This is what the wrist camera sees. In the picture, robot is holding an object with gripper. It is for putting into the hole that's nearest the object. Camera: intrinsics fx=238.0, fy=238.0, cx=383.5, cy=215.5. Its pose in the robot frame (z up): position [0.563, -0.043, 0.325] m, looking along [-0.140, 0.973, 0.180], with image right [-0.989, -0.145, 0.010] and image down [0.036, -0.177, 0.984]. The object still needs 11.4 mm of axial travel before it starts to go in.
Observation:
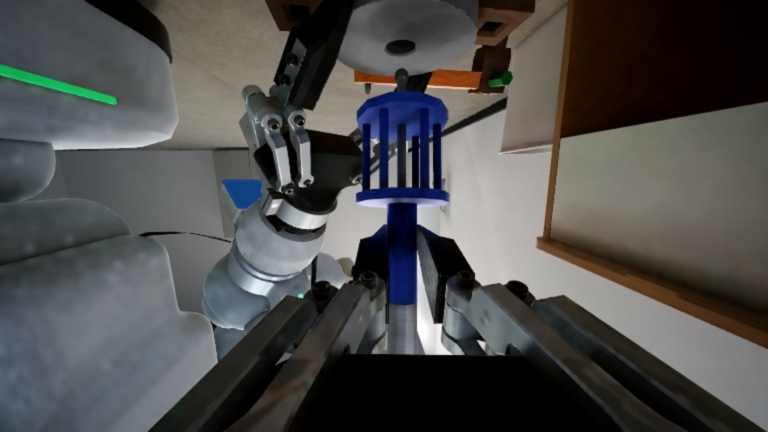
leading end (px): [401, 69]
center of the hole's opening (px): [400, 48]
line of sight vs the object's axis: 55 degrees
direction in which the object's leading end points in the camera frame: [0.00, -1.00, 0.05]
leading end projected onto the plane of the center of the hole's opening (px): [401, 47]

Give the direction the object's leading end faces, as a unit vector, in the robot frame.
[-0.05, 0.23, -0.97]

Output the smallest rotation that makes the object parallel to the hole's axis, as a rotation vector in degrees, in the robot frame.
[-13, -3, 0]

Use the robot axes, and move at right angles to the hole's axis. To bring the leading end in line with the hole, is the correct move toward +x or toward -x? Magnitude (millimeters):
0.1 mm +x

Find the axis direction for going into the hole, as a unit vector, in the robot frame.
[0.00, 0.00, -1.00]

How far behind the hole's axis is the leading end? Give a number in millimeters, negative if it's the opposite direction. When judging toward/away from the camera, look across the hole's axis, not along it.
-1.6

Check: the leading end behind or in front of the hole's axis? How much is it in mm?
1.6 mm in front

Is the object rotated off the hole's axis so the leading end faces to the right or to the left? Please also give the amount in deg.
0 degrees

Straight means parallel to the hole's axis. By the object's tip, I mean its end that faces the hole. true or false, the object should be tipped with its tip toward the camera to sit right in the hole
true

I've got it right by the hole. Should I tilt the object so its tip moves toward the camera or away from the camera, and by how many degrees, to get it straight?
Tip toward the camera, 14°
